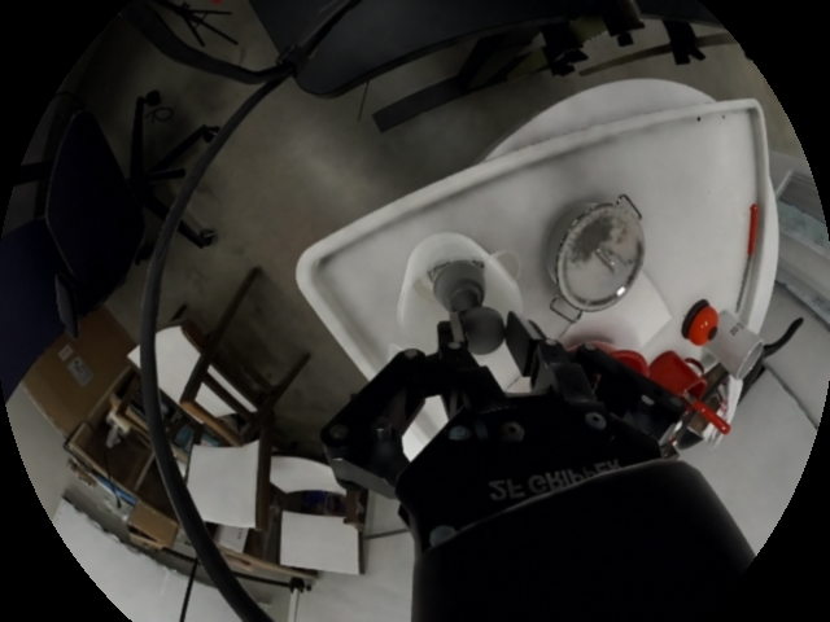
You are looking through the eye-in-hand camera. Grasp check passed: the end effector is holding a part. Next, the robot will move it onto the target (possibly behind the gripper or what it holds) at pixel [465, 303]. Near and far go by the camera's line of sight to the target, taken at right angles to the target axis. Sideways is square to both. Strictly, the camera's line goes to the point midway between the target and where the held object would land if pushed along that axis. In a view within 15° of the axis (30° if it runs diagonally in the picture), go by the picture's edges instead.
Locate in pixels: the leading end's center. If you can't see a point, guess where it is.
(480, 329)
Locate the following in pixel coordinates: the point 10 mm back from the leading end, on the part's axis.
(484, 336)
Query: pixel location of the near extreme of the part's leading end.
(472, 308)
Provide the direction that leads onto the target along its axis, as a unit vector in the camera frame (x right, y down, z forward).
[-0.03, -0.50, 0.87]
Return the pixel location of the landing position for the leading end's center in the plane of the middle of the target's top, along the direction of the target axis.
(472, 308)
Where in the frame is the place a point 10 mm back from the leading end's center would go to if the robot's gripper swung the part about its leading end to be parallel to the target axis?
(484, 338)
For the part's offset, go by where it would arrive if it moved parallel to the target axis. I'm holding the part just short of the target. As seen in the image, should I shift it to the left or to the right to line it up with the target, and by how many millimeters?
To the left, 3.1 mm
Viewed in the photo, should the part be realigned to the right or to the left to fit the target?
Left
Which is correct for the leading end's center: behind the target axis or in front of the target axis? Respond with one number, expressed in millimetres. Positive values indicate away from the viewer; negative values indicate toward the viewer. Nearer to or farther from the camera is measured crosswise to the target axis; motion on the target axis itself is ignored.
6.1
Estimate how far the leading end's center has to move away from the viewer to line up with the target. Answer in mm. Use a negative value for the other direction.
-6.1
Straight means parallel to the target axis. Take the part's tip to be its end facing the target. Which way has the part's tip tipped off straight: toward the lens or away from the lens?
Away from the lens, by 8°.
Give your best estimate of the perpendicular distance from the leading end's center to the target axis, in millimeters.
6.8 mm
